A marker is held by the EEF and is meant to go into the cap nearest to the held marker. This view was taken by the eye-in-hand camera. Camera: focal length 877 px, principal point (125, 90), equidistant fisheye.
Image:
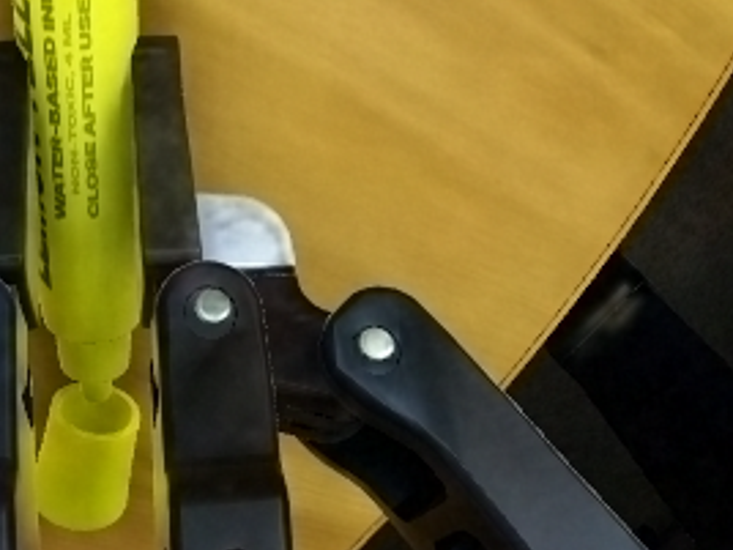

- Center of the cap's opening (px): (96, 409)
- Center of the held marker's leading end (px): (97, 401)
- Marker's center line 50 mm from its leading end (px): (82, 147)
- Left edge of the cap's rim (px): (59, 401)
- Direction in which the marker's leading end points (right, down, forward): [0.03, 0.94, 0.35]
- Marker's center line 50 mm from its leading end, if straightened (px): (148, 149)
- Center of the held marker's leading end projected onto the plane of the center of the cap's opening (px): (97, 403)
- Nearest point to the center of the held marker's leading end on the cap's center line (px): (96, 408)
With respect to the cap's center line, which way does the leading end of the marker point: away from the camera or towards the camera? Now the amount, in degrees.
Away, 2 deg
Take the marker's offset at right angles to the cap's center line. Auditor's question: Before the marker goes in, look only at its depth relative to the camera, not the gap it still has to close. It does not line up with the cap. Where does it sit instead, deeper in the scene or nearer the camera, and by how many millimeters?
Deeper in the scene, 2 mm
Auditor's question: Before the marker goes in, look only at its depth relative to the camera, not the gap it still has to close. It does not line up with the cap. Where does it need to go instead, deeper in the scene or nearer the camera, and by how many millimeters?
Nearer the camera, 2 mm
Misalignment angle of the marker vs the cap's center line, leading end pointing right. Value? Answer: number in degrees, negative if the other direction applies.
+11
